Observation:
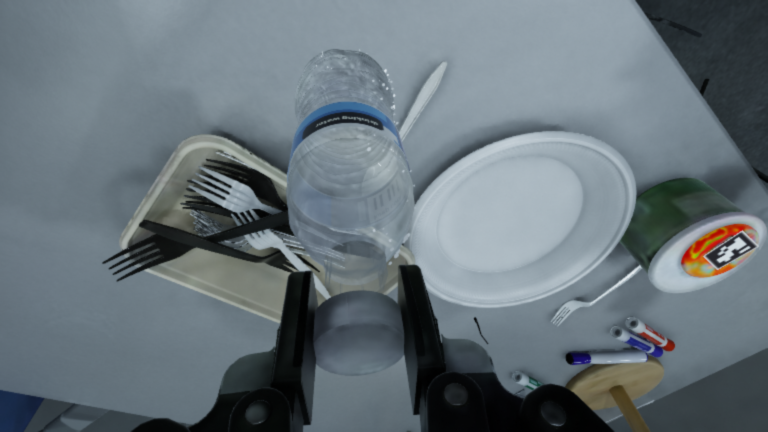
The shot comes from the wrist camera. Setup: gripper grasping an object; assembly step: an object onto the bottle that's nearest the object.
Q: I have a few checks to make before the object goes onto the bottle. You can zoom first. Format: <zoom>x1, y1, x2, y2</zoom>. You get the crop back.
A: <zoom>280, 200, 450, 370</zoom>
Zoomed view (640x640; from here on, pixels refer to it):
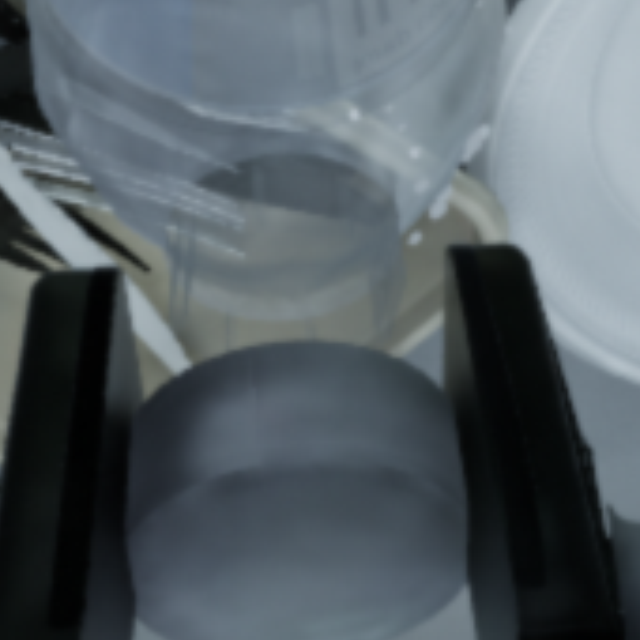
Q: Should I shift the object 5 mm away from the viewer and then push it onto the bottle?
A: Yes. It's already straight, so go ahead.
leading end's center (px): (292, 446)
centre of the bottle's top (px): (286, 304)
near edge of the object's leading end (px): (284, 334)
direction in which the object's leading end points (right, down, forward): [-0.11, -0.63, 0.77]
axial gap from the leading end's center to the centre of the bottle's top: 21 mm
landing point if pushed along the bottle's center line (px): (280, 268)
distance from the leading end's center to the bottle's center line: 5 mm
